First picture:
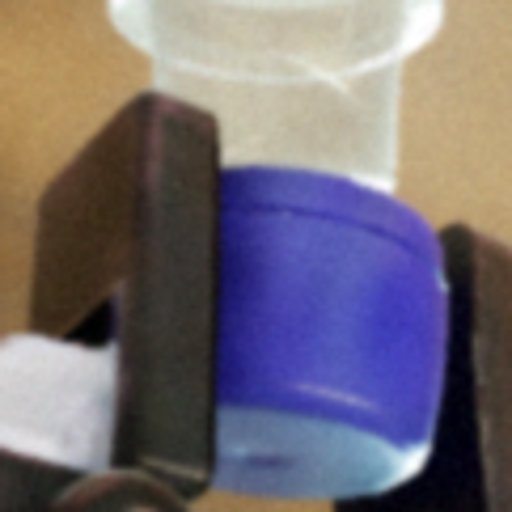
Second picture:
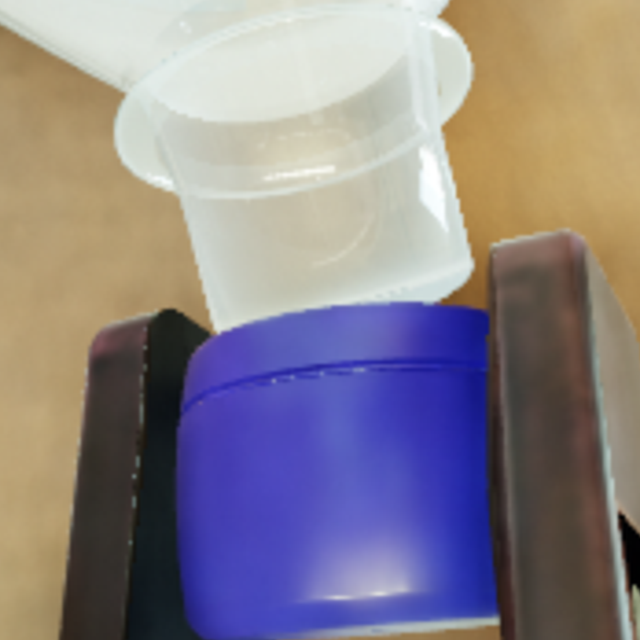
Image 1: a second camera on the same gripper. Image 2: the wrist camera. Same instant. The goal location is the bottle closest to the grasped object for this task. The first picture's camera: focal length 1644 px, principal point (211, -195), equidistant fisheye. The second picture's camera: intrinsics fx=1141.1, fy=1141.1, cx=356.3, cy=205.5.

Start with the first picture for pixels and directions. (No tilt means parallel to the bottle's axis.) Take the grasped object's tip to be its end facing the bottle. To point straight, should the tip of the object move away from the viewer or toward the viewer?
toward
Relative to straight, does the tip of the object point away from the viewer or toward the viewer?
away
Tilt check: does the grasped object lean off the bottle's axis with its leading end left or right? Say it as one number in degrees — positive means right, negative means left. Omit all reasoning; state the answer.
5.9
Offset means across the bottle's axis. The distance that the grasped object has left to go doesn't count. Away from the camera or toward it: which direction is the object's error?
Toward the camera.
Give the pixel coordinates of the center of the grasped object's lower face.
(289, 235)
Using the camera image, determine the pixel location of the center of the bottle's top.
(274, 185)
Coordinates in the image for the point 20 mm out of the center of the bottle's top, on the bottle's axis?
(269, 391)
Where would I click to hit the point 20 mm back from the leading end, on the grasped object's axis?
(262, 436)
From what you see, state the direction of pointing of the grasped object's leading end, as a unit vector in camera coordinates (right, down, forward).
[0.14, -0.75, 0.65]
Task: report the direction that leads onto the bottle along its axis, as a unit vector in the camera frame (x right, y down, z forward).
[0.03, -0.84, 0.55]
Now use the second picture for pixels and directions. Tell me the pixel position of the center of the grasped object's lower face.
(360, 351)
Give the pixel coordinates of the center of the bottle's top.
(344, 299)
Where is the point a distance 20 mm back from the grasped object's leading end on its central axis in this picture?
(378, 605)
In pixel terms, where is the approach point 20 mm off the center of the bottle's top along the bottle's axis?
(403, 532)
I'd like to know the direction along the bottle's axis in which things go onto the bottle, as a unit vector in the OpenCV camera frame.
[-0.24, -0.90, 0.38]
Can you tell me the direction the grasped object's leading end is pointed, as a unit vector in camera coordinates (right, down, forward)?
[-0.07, -0.93, 0.37]
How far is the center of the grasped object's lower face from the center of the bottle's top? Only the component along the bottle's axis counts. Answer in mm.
5.2 mm
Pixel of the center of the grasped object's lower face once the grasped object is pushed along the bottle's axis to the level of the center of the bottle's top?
(345, 292)
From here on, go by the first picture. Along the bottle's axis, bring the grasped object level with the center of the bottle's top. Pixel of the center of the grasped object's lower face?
(290, 183)
